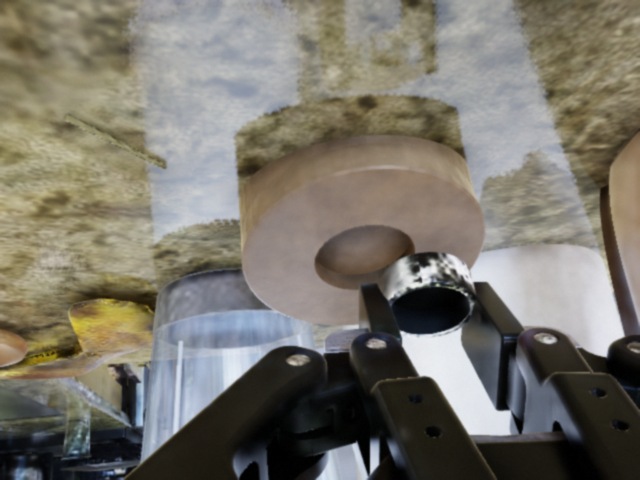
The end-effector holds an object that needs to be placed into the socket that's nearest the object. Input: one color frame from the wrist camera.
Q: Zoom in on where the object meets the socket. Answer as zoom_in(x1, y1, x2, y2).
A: zoom_in(230, 10, 590, 370)
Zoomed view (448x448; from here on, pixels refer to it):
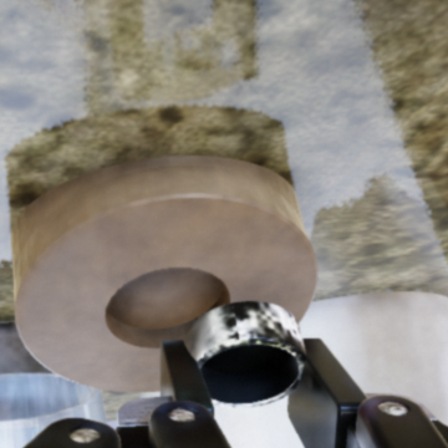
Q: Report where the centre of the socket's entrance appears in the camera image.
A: [167, 310]
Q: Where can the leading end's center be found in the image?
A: [240, 338]
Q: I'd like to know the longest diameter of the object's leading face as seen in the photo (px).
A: 117 px
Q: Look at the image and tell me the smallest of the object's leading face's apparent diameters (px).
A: 70 px
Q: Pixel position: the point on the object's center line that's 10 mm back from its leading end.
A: [247, 371]
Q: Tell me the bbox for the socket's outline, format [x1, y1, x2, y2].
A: [105, 267, 230, 348]
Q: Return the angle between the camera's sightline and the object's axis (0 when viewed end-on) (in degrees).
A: 52.9°
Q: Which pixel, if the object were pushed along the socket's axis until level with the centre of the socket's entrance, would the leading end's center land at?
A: [226, 289]
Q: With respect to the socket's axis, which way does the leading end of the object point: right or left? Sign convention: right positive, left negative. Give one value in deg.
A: 4.9
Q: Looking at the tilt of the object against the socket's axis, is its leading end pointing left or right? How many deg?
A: Right, 4.9°
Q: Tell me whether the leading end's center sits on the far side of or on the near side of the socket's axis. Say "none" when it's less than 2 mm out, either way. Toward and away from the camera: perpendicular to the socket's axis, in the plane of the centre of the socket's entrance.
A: Near side
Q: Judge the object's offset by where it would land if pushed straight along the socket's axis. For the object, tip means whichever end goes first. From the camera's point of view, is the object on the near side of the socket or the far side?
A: The near side.
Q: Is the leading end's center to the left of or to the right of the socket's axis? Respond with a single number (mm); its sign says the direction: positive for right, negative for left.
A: 16.1
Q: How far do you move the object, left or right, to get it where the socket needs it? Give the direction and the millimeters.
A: 16.1 mm left
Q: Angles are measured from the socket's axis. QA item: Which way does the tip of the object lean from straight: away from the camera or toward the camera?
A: The tip leans 2.5° away from the camera.
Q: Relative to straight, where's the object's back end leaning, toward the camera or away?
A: It's leaning toward the camera.
